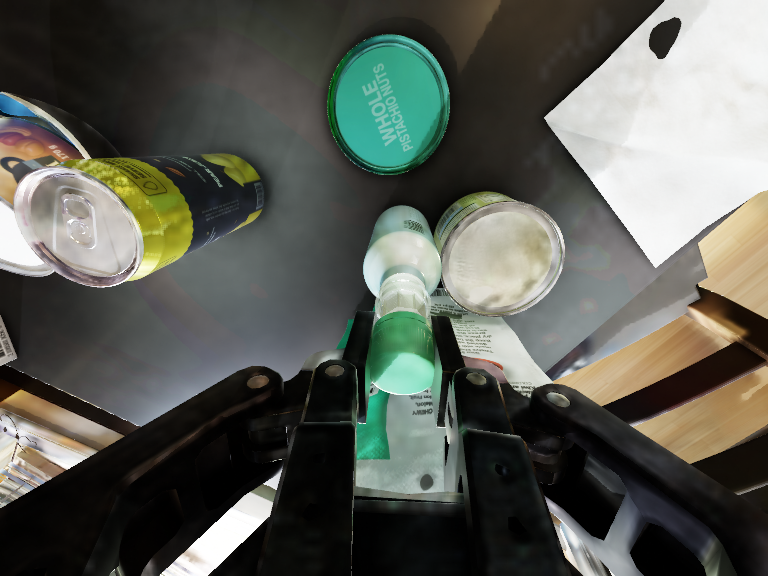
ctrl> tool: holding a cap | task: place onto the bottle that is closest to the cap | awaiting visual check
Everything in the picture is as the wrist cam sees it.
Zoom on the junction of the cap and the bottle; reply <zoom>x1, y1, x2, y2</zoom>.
<zoom>340, 270, 460, 390</zoom>
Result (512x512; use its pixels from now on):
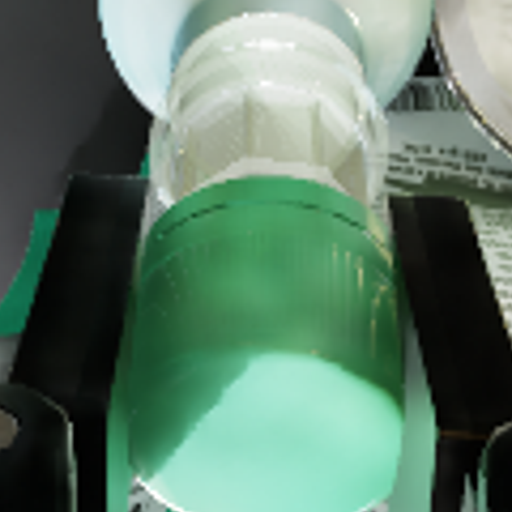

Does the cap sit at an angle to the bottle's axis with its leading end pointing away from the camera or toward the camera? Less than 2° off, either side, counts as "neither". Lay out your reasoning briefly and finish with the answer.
If it were straight, the cap would be seen about 32° from end-on
It's seen about 45° from end-on
Its rear end leans 45 - 32 = 13° away from the camera, so its leading end points toward the camera
Answer: Toward

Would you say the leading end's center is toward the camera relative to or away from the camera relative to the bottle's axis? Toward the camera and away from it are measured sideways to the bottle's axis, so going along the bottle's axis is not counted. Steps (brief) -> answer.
Leading end at (270, 274), bottle at (270, 246)
Gap along the axis ≈ 7.7 mm
Pushed straight on, it lands at (269, 231)
Its miss has a component of 14.3 px toward the camera
Scale that way ≈ 8.84 px/mm
Offset = 14.3 / 8.84 = 1.6 mm
Answer: Toward

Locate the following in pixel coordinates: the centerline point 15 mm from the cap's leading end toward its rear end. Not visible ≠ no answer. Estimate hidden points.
(266, 402)

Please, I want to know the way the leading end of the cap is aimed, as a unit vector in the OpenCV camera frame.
[0.07, -0.60, 0.80]
